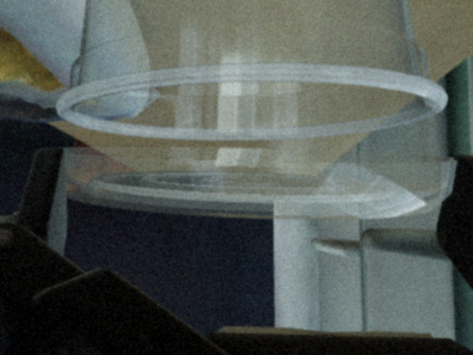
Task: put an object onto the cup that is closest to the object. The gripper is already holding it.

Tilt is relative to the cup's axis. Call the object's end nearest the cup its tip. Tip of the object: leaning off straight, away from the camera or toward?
Toward

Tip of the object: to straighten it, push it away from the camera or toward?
Away

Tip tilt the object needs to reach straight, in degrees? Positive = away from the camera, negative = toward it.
+8°

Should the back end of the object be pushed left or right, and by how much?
Right, 2°
